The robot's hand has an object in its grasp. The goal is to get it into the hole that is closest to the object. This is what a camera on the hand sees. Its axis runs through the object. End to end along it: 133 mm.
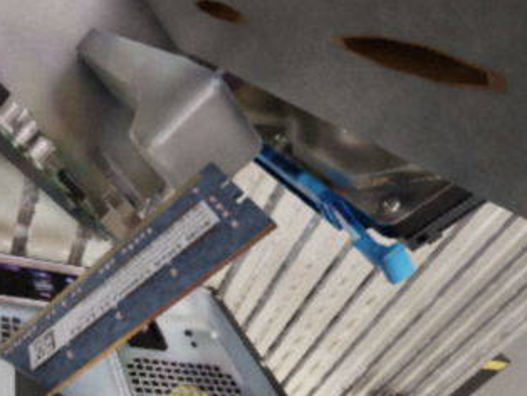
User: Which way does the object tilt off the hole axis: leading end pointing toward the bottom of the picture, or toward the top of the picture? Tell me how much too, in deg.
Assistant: down, 1 deg
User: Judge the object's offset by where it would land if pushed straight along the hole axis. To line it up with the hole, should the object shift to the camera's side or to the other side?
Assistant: the camera's side
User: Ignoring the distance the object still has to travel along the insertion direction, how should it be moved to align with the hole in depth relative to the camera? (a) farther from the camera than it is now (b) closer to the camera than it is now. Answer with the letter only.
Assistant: b
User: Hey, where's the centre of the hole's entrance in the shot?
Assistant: (403, 57)
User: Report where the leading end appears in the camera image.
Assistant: (240, 189)
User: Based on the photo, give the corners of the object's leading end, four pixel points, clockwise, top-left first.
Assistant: (211, 160), (275, 222), (278, 226), (214, 164)
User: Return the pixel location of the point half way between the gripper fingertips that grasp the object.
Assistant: (21, 389)
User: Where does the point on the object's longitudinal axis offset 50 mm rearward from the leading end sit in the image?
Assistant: (66, 332)
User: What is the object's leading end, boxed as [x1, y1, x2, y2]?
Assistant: [211, 160, 278, 226]
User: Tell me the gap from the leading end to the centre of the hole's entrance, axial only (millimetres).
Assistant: 32 mm
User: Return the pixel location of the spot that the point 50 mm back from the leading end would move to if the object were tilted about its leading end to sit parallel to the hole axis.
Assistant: (68, 334)
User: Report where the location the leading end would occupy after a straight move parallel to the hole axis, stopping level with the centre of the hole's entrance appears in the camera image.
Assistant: (396, 60)
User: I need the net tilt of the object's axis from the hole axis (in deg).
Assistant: 1 deg
